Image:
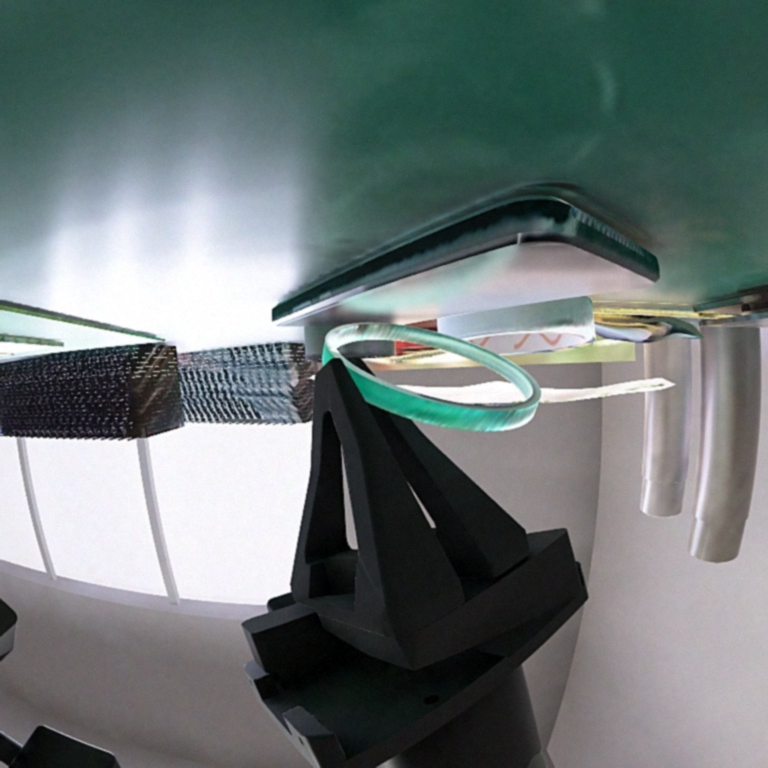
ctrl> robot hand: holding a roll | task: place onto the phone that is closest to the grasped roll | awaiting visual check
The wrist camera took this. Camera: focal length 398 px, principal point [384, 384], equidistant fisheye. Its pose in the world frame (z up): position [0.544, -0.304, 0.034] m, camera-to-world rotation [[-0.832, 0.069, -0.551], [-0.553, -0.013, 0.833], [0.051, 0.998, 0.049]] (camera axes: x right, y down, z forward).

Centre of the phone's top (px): [428, 304]
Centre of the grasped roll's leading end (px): [435, 357]
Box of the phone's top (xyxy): [268, 232, 666, 327]
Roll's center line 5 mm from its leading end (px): [432, 369]
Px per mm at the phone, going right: 2.7
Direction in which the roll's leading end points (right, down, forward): [0.21, -0.90, -0.38]
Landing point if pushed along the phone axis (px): [432, 304]
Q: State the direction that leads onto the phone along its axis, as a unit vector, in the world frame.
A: [0.00, 0.00, -1.00]
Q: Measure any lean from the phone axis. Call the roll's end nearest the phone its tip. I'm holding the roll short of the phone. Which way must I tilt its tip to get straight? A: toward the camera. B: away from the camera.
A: B
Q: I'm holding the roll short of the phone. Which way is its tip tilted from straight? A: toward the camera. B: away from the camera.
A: A
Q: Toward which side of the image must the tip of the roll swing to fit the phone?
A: Left
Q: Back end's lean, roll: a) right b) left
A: b
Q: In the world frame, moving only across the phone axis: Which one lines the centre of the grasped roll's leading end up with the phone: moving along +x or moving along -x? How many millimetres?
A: +x, 0.7 mm
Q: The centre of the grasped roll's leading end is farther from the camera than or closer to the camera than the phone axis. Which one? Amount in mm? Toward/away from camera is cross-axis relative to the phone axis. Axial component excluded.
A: Can't tell exactly from this view: probably between 8.0 mm closer and 4.0 mm farther. A closer look or another angle would help.
